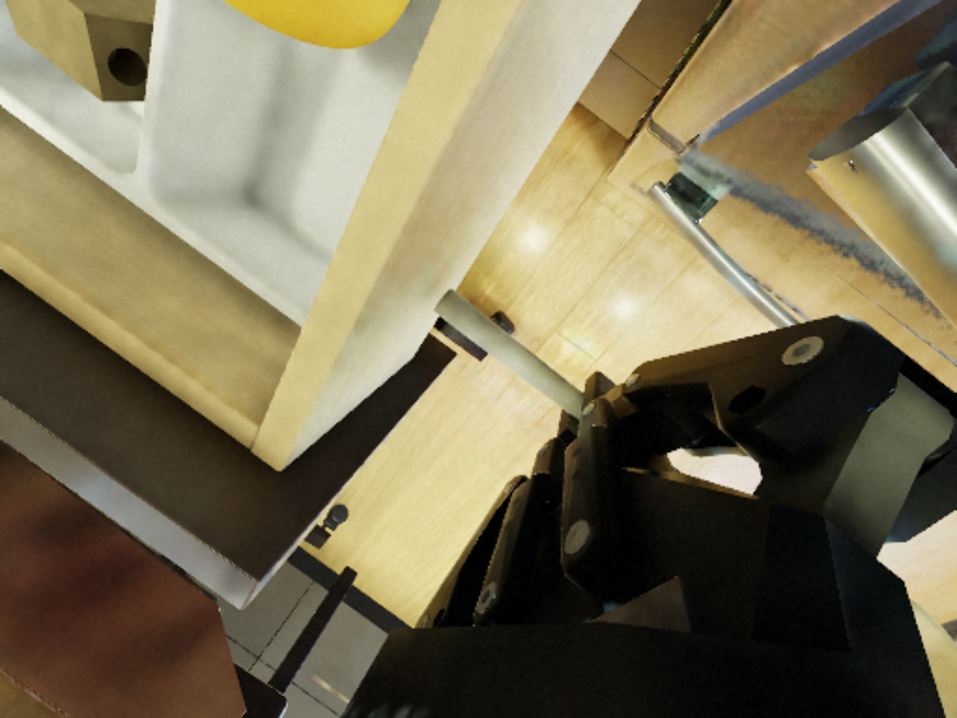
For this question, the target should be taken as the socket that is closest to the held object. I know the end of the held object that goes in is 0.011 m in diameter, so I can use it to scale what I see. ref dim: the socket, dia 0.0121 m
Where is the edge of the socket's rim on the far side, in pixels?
x=144, y=80

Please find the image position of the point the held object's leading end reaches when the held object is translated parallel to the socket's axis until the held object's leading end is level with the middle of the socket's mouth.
x=140, y=61

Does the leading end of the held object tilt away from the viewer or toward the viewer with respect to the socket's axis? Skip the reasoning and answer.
toward

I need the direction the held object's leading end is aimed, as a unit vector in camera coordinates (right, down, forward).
[-0.79, -0.61, -0.10]

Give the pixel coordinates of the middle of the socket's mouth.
x=128, y=67

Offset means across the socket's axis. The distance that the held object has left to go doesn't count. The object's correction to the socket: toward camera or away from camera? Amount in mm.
Toward camera, 1.8 mm.

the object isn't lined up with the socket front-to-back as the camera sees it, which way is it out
back, away from the camera

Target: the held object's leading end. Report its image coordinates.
x=441, y=299

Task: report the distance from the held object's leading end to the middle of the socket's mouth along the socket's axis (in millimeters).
137.6 mm

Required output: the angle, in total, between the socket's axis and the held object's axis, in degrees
4°
